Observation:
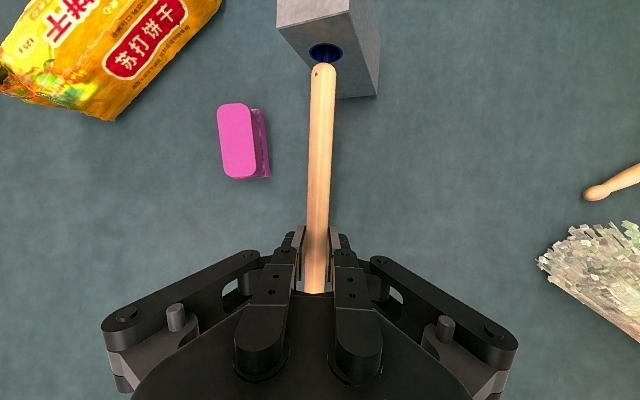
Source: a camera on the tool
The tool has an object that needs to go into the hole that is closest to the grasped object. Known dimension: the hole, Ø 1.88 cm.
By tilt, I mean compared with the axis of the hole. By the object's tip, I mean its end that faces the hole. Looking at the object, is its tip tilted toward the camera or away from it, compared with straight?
toward

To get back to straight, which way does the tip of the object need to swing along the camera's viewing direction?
Away from the camera

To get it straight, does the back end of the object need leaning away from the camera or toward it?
Toward the camera

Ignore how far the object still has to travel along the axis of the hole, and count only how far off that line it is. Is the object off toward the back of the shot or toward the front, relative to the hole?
Toward the front
